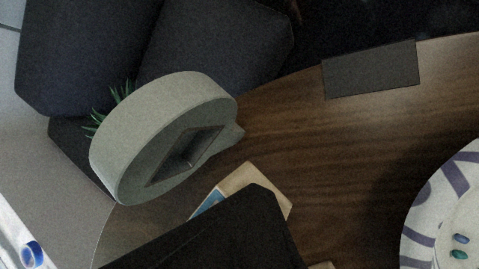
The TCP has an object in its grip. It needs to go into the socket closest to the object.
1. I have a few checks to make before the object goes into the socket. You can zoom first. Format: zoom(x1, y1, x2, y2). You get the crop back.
zoom(80, 89, 260, 269)
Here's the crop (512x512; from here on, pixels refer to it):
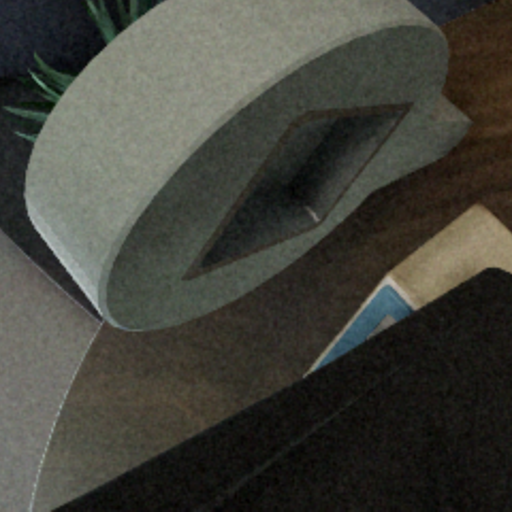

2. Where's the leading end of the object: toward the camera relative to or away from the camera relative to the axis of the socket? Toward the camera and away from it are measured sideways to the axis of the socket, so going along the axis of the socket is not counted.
away

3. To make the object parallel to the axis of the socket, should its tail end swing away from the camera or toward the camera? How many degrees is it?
toward, 1°
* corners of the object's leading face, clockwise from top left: (376, 279), (479, 198), (400, 292), (289, 390)

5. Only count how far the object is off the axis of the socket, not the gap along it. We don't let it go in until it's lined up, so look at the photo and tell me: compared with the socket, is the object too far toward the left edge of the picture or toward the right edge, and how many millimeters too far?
Toward the left edge, 2.2 mm

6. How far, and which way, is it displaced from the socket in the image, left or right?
2.2 mm left
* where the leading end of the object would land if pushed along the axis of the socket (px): (303, 194)
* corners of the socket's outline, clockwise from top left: (295, 122), (404, 110), (321, 221), (195, 271)

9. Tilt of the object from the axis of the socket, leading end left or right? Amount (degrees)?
0°

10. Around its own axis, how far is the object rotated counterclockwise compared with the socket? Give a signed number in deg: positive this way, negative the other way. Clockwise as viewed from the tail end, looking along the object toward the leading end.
10
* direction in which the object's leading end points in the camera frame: [-0.71, -0.67, 0.21]
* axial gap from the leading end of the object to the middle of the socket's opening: 22.0 mm
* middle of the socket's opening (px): (311, 182)
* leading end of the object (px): (391, 287)
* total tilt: 1°
